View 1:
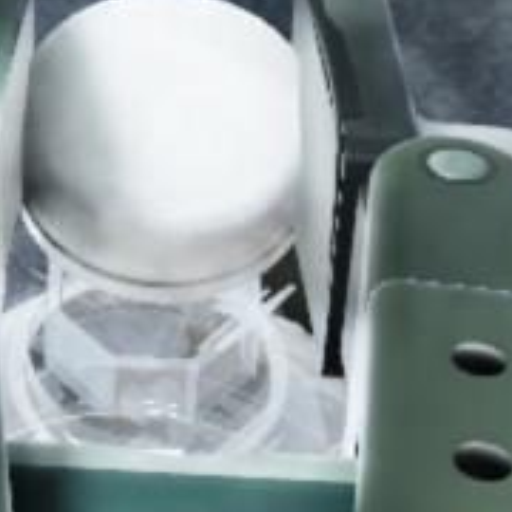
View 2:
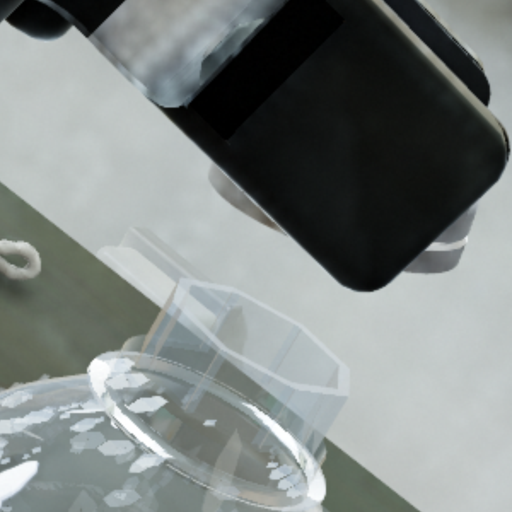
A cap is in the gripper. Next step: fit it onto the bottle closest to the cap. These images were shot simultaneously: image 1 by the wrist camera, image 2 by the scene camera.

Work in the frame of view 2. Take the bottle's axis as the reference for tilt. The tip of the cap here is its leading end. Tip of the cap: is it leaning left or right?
Right.
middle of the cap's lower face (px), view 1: (162, 175)
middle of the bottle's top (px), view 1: (153, 284)
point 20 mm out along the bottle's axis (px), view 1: (162, 141)
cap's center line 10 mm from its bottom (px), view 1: (166, 112)
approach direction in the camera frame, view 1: [-0.02, 0.77, 0.64]
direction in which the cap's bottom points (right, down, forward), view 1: [0.00, 0.63, 0.77]
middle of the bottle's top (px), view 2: (264, 336)
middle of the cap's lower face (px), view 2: (333, 218)
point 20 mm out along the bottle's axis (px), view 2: (355, 183)
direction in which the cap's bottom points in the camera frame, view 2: [-0.35, 0.89, 0.30]
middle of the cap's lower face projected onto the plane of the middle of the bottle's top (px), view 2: (263, 336)
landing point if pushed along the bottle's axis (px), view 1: (155, 285)
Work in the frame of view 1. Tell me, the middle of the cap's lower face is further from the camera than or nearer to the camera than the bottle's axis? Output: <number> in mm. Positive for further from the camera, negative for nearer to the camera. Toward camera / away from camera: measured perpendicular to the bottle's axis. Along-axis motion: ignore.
-0.1
